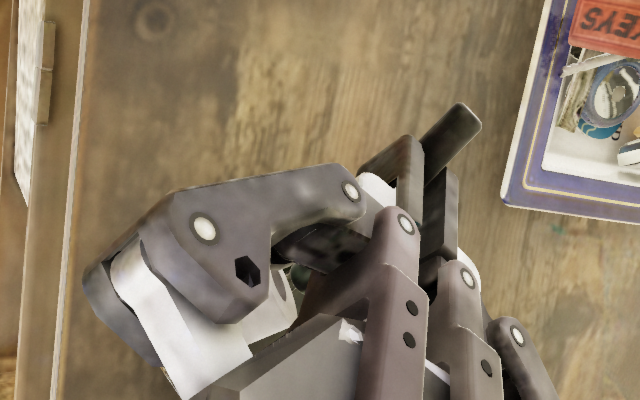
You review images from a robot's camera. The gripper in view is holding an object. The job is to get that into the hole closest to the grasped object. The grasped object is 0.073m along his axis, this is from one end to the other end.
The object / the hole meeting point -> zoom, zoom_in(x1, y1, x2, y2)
zoom_in(240, 260, 340, 360)
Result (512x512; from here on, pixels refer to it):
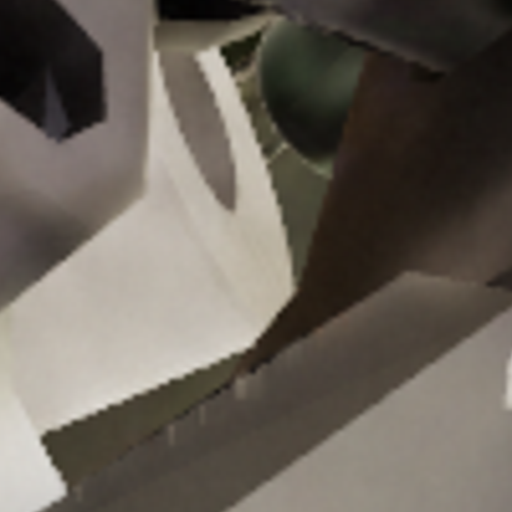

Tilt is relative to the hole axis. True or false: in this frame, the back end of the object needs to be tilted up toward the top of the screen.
False

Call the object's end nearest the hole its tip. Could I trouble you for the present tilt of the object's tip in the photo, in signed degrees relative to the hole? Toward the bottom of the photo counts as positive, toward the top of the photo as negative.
+20°

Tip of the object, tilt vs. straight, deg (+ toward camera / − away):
-12°

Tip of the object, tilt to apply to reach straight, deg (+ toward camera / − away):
12°

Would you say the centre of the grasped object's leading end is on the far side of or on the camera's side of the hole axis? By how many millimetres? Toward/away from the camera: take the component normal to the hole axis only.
camera's side, 2 mm
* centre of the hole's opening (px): [197, 110]
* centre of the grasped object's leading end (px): [302, 120]
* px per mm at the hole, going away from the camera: 3.4
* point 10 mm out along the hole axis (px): [348, 47]
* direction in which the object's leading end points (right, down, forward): [-0.67, 0.69, 0.27]
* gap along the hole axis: 6 mm
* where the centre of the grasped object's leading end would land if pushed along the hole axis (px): [210, 159]
